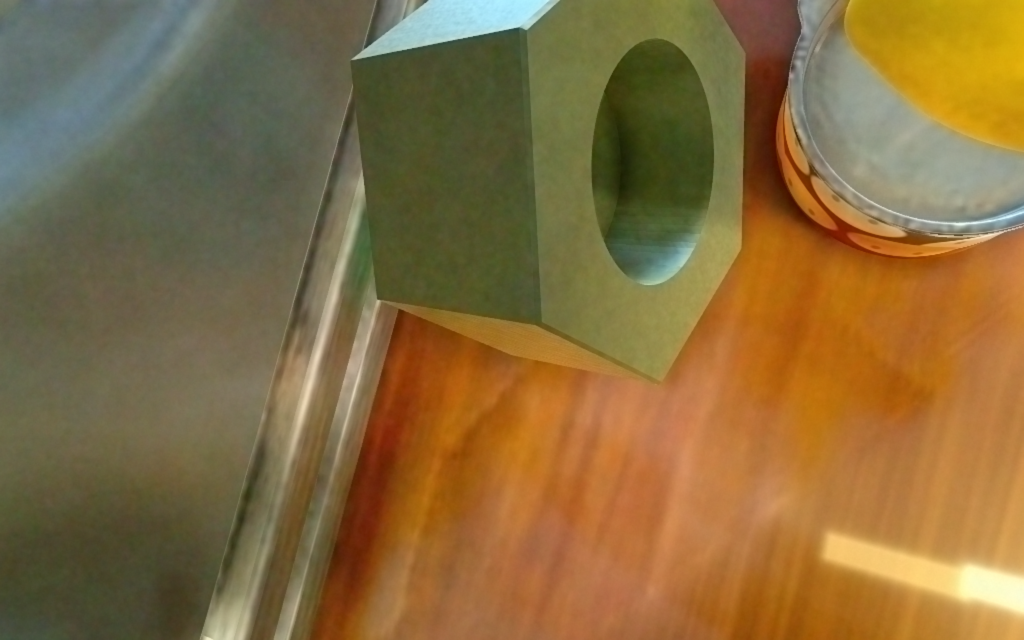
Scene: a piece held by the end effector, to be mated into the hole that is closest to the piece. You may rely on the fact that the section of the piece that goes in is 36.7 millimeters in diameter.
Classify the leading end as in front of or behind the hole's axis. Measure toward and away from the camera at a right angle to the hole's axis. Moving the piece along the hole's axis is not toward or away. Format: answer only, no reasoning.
behind
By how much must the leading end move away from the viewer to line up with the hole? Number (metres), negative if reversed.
-0.0108
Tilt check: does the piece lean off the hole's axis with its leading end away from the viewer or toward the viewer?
away
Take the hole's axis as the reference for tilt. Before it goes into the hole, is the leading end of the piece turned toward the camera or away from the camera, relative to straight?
away
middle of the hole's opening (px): (660, 165)
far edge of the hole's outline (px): (713, 154)
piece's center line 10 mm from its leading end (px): (926, 8)
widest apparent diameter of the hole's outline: 247 px
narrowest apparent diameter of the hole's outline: 122 px
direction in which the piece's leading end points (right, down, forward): [-0.71, -0.10, 0.70]
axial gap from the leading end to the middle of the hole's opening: 0.0239 m
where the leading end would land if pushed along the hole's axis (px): (690, 45)
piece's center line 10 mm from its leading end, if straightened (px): (927, 11)
